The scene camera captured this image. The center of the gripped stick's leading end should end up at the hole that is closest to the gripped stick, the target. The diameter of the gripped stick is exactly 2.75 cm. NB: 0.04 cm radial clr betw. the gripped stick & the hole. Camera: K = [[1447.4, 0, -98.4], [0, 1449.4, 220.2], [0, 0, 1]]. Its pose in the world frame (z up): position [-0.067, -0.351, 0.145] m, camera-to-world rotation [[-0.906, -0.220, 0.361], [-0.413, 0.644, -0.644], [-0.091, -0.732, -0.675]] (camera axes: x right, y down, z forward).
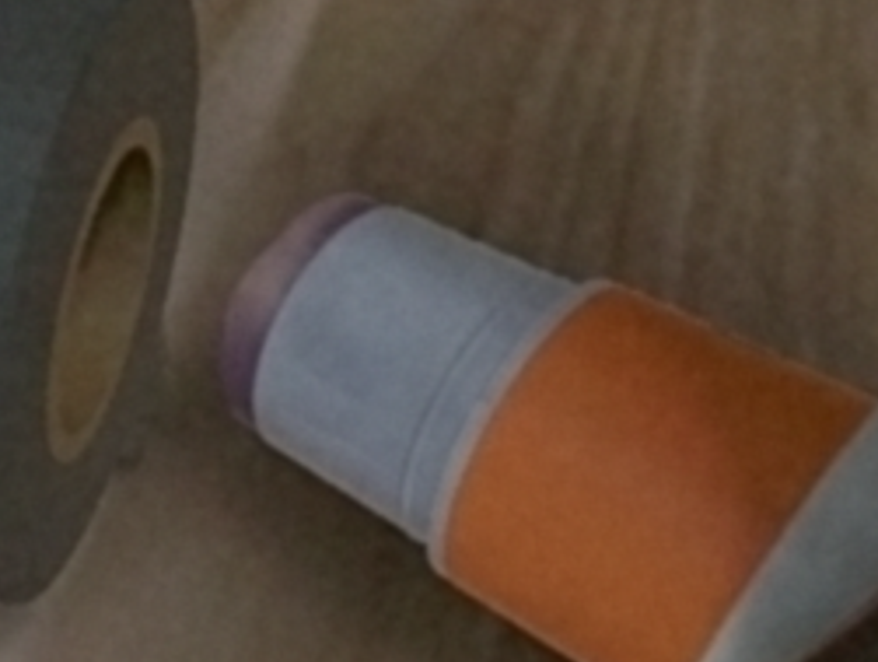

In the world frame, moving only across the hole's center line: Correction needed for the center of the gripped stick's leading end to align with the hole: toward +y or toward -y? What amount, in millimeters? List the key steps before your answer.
Move toward the bottom of the picture ≈ 3.0 mm, along [0.00, 0.73, -0.69]
Move further from the camera ≈ -1.9 mm, along [0.00, -0.69, -0.73]
y: 3.0 × 0.73 + -1.9 × -0.69 = 3.5 mm
Answer: 3.5 mm +y
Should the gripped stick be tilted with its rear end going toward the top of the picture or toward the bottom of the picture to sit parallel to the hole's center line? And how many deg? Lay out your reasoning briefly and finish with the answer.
Leading end at [288, 301]
30 mm back along its center line: [596, 467]
If it were straight, that would be at [642, 386]
The difference has a component of 88.1 px toward the bottom of the picture
At about 12.23 px/mm, that's 88.1 / 12.23 = 7.2 mm
Its rear end leans asin(7.2 / 30) = 14° that way, so its leading end points toward the top of the picture
Answer: 14 degrees up
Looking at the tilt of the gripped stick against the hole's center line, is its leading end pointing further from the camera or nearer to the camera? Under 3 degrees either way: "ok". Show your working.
If it were straight, the gripped stick would be seen about 84° from end-on
It's seen about 63° from end-on
Its rear end leans 84 - 63 = 21° nearer to the camera, so its leading end points further from the camera
Answer: further
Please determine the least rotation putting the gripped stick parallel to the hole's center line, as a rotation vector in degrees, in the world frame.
[0, -6, 25]
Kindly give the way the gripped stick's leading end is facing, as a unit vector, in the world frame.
[0.90, -0.42, -0.10]
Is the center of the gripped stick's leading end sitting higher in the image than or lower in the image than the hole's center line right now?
higher
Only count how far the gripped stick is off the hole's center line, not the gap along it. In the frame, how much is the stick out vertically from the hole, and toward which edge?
3.0 mm, toward the top edge
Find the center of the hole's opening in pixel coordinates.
[108, 290]
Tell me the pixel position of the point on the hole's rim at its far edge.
[138, 296]
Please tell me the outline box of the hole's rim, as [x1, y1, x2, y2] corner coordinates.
[57, 145, 153, 435]
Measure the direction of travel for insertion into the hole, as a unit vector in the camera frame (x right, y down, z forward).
[-0.91, -0.22, 0.36]
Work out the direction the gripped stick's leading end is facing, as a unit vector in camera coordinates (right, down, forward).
[-0.63, -0.40, 0.66]
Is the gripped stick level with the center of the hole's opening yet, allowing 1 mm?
no
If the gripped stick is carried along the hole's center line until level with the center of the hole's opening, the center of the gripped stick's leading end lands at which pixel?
[120, 261]
